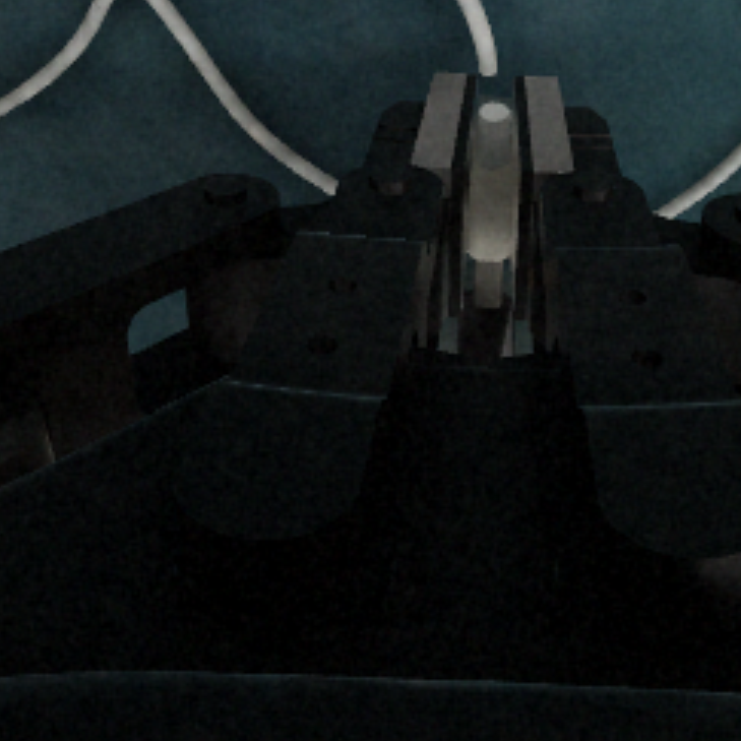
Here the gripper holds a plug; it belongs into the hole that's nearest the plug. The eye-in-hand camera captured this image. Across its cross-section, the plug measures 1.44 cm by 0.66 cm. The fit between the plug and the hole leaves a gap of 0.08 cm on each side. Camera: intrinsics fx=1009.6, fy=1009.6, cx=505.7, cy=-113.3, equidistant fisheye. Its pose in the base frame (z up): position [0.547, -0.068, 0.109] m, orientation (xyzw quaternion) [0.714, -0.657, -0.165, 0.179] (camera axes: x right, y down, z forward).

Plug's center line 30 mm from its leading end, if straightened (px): (508, 146)
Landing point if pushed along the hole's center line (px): (487, 287)
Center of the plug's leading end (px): (488, 278)
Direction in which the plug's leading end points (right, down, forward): [-0.03, 0.88, 0.48]
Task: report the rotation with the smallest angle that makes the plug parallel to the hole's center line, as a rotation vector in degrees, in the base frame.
[0, 1, -4]
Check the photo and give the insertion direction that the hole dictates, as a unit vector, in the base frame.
[-1.00, 0.02, 0.00]
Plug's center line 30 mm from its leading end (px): (493, 146)
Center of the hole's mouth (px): (485, 333)
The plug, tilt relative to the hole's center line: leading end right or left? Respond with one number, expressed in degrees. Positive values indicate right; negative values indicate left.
4.0
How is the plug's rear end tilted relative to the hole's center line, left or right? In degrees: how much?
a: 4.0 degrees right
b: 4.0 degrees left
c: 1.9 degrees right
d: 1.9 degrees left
b
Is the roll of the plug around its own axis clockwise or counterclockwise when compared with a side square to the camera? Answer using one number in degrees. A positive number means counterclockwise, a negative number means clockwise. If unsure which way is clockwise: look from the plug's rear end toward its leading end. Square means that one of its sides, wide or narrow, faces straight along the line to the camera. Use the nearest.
-0.4
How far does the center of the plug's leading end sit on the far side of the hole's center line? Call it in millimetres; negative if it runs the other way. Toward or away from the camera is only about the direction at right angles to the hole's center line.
9.5
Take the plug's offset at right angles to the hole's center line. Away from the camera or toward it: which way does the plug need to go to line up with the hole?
toward
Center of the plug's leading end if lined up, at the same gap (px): (487, 324)
